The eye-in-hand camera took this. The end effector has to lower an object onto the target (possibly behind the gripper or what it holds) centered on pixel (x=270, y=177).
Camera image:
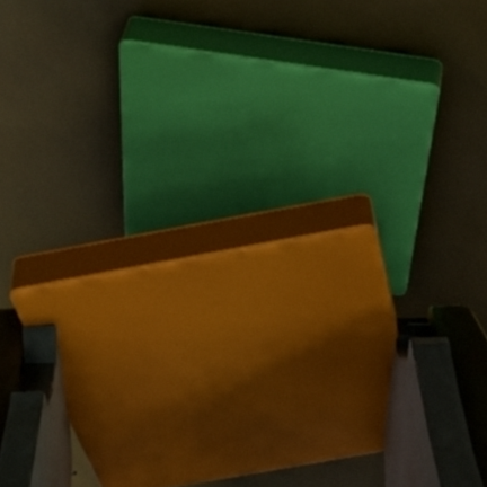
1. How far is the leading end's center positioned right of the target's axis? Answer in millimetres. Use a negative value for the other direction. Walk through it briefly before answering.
Leading end at (227, 338), target at (270, 177)
Gap along the axis ≈ 16.7 mm
Pushed straight on, it lands at (265, 175)
Its miss has a component of 5.1 px left
Scale that way ≈ 12.31 px/mm
Offset = 5.1 / 12.31 = 0.4 mm
Answer: -0.4

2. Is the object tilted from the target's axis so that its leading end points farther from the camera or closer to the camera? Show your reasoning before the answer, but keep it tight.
If it were straight, the object would be seen about 53° from end-on
It's seen about 50° from end-on
Its back end leans 53 - 50 = 3° closer to the camera, so its leading end points farther from the camera
Answer: farther

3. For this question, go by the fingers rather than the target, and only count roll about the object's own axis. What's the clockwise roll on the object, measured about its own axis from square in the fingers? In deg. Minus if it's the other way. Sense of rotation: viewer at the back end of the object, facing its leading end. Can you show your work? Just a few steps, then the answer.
Across its leading end, its midline runs from (62, 367) to (394, 308)
Square in the fingers, that would run from (55, 344) to (395, 332)
So it's rolled about 13° counterclockwise
Answer: -13

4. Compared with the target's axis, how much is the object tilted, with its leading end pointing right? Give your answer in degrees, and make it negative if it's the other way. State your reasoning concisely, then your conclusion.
Leading end at (227, 338)
10 mm back along its center line: (232, 454)
If it were straight, that would be at (199, 455)
The difference has a component of 31.9 px right
At about 14.81 px/mm, that's 31.9 / 14.81 = 2.2 mm
Its back end leans asin(2.2 / 10) = 13° that way, so its leading end points left
Answer: -13

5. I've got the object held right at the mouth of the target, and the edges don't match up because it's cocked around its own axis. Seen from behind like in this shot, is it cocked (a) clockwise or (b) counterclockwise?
b

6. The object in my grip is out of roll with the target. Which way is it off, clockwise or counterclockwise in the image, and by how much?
Counterclockwise, by 14°.
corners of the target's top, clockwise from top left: (116, 39), (441, 86), (406, 298), (123, 254)
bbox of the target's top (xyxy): [116, 39, 441, 298]
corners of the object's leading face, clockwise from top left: (10, 256), (368, 190), (416, 409), (107, 464)
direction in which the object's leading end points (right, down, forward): [-0.08, -0.64, 0.76]
